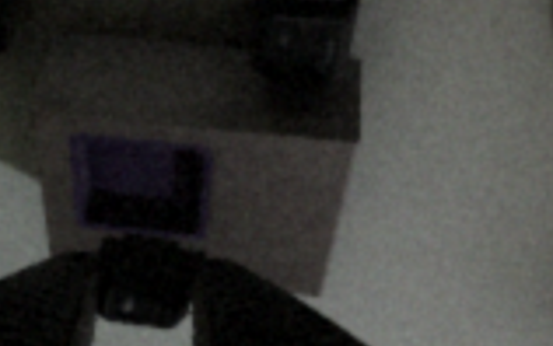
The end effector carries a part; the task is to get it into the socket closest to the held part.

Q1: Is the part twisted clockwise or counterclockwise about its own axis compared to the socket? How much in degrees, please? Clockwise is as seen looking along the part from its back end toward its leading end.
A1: 10° clockwise
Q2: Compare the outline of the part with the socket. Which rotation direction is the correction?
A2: Counterclockwise
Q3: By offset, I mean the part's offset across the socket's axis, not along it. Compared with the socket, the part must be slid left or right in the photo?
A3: Left
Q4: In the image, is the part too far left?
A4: No
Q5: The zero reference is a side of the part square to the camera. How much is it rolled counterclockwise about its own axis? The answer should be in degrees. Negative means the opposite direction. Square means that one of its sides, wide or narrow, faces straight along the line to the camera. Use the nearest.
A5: -9
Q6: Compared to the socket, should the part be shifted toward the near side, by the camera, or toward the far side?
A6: Toward the far side, 7.8 mm.
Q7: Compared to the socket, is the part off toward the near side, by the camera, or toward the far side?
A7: Toward the near side, 7.8 mm.
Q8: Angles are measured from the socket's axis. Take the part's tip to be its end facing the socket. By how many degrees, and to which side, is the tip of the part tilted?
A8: 6° to the left
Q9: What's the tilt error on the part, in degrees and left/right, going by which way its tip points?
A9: 6° left
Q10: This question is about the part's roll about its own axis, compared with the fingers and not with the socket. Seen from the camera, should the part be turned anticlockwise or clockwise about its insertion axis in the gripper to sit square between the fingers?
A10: Anticlockwise
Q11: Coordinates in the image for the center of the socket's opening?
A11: [140, 189]
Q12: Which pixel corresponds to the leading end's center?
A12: [146, 256]
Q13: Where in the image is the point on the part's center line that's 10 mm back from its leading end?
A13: [145, 299]
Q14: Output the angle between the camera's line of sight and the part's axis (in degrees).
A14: 47
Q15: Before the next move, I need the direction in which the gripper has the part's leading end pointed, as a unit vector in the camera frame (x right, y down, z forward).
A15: [0.03, -0.77, 0.64]
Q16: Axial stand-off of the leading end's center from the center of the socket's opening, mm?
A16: 22.3 mm
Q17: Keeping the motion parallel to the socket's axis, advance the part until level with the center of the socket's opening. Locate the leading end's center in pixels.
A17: [163, 165]
